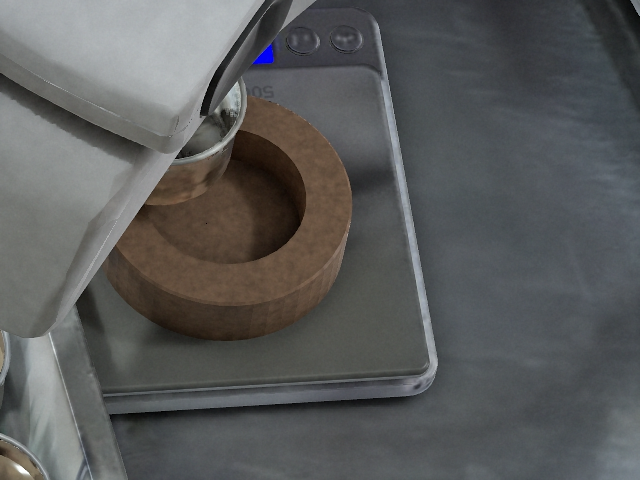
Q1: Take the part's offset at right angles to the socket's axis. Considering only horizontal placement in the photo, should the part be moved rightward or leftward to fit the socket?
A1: It should be moved rightward.
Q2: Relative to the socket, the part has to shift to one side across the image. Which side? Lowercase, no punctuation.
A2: right
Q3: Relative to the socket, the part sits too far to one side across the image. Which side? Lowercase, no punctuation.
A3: left
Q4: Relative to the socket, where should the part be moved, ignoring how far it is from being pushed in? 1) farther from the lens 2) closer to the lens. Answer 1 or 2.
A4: 2
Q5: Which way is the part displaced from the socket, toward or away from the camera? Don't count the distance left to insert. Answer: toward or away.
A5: away
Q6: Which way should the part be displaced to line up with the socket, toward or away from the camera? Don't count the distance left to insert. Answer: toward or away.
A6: toward
